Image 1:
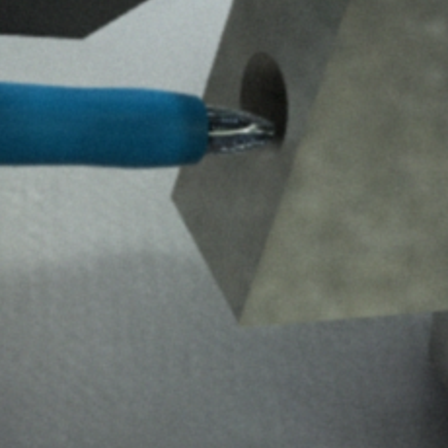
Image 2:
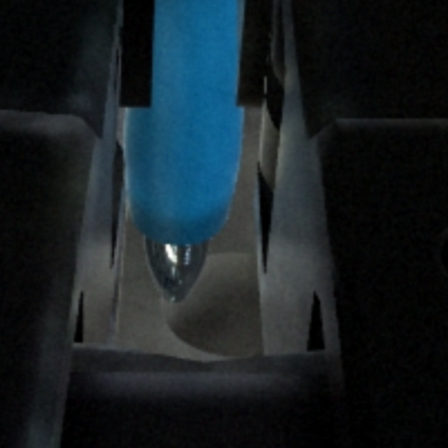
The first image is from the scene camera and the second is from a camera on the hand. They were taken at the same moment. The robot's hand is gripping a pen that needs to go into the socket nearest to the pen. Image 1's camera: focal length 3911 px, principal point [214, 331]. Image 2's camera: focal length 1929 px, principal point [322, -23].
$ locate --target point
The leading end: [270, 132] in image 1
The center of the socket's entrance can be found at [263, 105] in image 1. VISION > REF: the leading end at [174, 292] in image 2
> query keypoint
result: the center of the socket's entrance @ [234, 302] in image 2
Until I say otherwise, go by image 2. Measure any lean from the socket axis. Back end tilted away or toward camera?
toward
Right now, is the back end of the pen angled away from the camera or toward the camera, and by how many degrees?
Toward the camera, 5 degrees
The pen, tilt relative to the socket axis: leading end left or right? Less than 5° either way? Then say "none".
none
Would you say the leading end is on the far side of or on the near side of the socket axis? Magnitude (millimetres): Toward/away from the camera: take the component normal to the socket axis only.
0.3 mm to the near side
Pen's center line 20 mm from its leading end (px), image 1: [143, 128]
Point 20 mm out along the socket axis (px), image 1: [134, 112]
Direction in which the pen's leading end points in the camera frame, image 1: [0.88, 0.00, 0.48]
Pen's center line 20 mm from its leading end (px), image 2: [181, 152]
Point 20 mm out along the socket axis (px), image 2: [241, 151]
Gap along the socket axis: 1.5 mm
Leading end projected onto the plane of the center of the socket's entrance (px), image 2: [174, 302]
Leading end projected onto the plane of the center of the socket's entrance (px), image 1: [280, 132]
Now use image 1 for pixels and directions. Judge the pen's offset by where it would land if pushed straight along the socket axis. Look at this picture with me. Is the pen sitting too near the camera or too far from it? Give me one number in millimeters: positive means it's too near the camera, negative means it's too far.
+4.7 mm
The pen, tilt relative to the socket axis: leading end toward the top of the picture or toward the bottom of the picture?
Down
